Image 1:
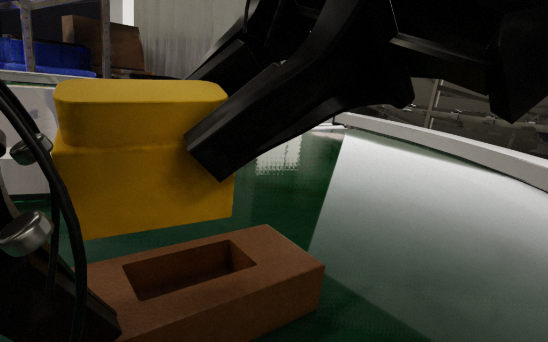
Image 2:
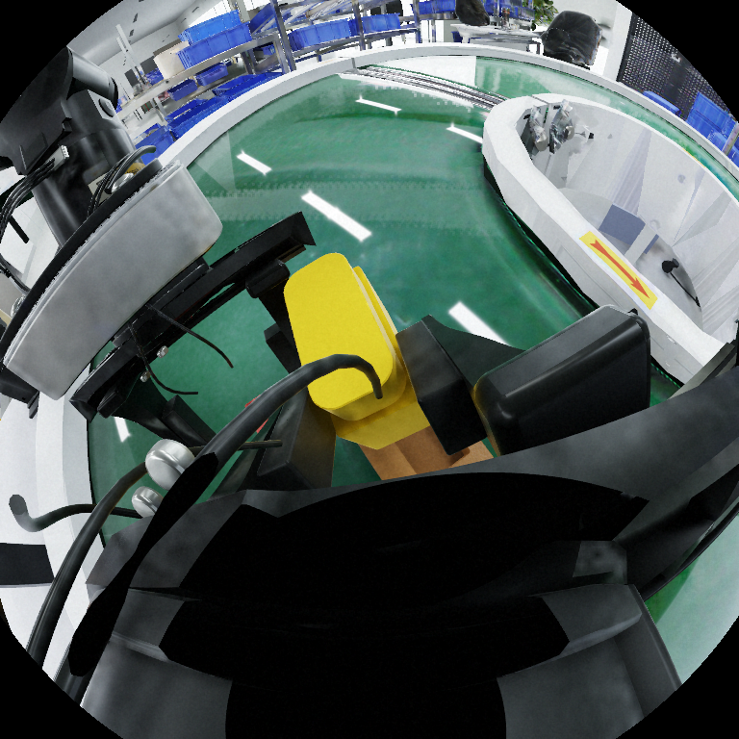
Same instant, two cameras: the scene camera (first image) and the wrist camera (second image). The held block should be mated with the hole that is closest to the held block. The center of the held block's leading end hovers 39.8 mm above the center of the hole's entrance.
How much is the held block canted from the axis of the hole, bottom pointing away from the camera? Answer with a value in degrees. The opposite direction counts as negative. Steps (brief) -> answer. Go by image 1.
If it were straight, the held block would be seen about 66° from end-on
It's seen about 53° from end-on
Its back end leans 66 - 53 = 13° nearer to the camera, so its bottom points further from the camera
So: 13
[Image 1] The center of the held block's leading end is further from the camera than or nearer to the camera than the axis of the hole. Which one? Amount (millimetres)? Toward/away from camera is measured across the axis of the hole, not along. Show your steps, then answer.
Bottom at (155, 207), hole at (192, 265)
Gap along the axis ≈ 39.8 mm
Pushed straight in, it lands at (154, 281)
Its miss has a component of 14.8 px nearer to the camera
Scale that way ≈ 1.15 px/mm
Offset = 14.8 / 1.15 = 12.9 mm
So: 12.9 mm nearer
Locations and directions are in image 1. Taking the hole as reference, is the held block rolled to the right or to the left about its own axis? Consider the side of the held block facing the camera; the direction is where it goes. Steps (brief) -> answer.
Across its bottom, its midline runs from (74, 218) to (223, 197)
Matched to the hole, that would run from (75, 227) to (218, 190)
So it's rolled about 12° to the left
So: left
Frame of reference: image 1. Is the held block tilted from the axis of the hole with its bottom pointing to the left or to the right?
right
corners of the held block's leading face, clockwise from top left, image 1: (77, 196), (214, 181), (232, 217), (71, 243)
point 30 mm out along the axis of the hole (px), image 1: (195, 214)
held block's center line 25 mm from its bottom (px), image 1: (152, 158)
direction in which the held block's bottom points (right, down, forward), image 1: [-0.13, 0.86, 0.50]
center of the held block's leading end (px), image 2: (381, 375)
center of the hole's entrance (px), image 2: (415, 423)
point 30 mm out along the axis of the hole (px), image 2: (417, 411)
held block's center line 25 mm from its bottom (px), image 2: (362, 354)
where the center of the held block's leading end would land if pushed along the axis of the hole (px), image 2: (387, 398)
